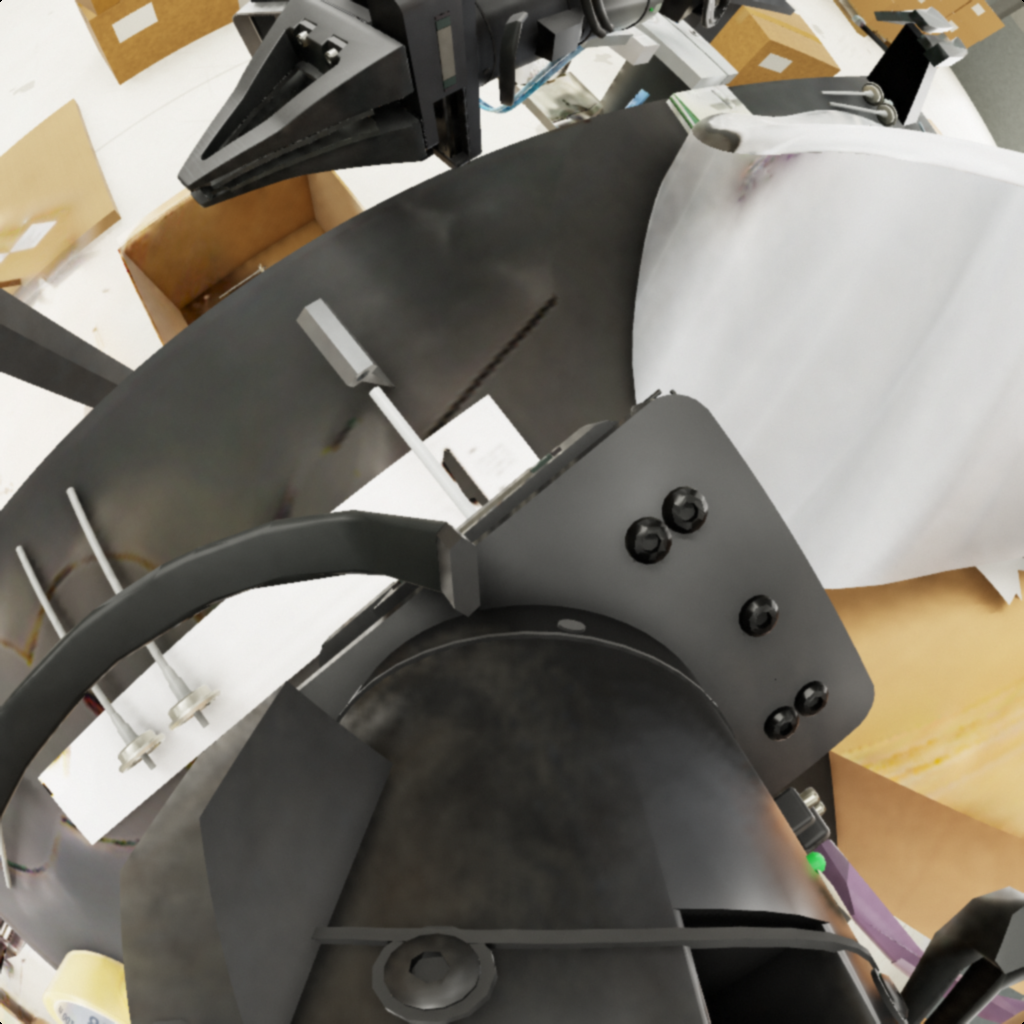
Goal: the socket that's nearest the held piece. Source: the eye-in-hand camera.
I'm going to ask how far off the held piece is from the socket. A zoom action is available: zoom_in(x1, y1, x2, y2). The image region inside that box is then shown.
zoom_in(320, 360, 440, 480)
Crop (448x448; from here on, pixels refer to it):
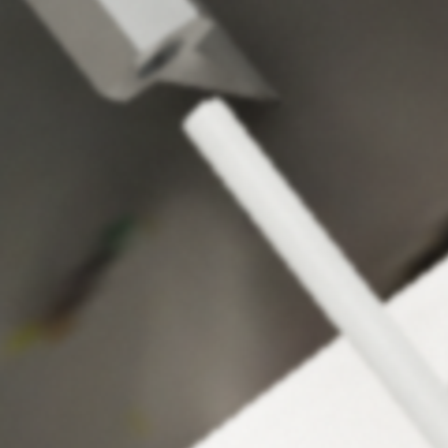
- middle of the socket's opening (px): (160, 59)
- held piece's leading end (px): (203, 115)
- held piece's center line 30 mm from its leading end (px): (386, 350)
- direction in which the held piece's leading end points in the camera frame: [-0.63, -0.77, 0.09]
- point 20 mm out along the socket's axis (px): (287, 216)
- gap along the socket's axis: 7.1 mm
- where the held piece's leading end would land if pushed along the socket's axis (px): (158, 59)

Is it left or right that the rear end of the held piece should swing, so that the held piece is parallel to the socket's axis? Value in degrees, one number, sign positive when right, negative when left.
1

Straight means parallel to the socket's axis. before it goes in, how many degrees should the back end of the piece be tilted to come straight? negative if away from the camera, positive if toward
-14°

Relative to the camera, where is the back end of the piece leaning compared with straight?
Toward the camera
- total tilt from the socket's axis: 14 degrees
